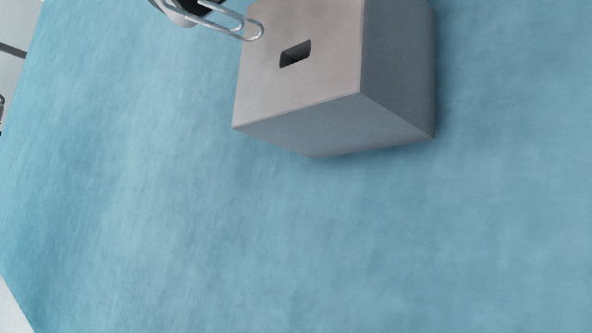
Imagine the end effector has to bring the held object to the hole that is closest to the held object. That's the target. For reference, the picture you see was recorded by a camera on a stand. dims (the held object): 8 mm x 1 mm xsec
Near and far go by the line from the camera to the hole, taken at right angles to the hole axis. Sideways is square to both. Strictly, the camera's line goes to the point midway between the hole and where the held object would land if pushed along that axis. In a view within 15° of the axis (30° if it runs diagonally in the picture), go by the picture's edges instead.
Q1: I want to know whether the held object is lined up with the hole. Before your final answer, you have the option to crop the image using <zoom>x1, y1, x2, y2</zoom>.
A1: <zoom>170, 0, 360, 190</zoom>
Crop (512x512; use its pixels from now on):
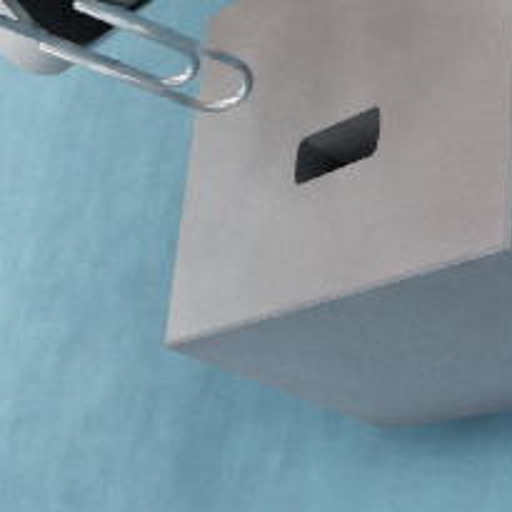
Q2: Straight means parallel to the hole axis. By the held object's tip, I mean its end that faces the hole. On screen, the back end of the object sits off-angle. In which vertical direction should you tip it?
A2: Up
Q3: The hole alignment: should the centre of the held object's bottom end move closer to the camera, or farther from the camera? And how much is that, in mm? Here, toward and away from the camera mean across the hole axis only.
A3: 0 mm
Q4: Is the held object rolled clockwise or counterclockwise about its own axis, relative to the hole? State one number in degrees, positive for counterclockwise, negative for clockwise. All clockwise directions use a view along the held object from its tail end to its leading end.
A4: 15
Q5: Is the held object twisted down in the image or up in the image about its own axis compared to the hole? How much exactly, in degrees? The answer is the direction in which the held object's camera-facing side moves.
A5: Up, 15 deg
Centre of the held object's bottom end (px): (246, 97)
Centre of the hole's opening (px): (336, 146)
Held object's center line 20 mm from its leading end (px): (65, 21)
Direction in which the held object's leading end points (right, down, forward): [0.75, 0.13, 0.64]
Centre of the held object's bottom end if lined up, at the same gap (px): (249, 92)
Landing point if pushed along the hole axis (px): (332, 150)
